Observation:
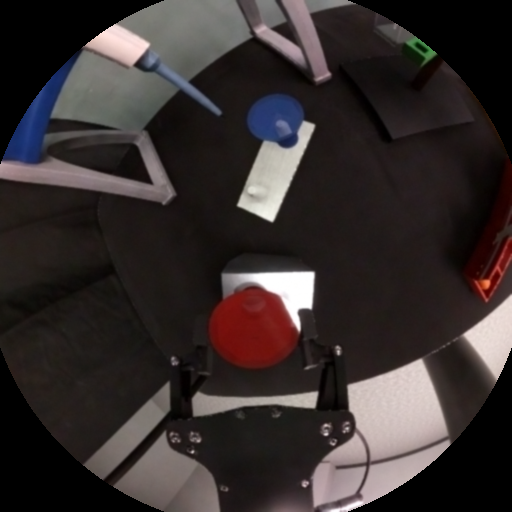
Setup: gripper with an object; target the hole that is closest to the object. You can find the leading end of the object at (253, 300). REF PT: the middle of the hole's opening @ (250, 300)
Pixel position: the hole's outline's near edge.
(250, 281)
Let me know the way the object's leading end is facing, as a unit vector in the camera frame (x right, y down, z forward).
[-0.02, -0.07, 1.00]
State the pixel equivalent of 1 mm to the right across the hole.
1.2
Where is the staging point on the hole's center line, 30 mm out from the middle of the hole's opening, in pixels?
(250, 316)
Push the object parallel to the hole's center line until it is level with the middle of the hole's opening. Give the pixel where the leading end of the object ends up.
(253, 300)
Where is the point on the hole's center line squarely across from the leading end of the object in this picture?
(250, 300)
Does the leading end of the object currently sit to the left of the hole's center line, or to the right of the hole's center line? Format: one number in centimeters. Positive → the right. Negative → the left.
0.3
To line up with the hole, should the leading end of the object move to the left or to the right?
left
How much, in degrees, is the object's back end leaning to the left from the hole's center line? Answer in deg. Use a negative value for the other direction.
0
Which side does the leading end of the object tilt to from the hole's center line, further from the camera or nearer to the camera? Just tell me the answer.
further
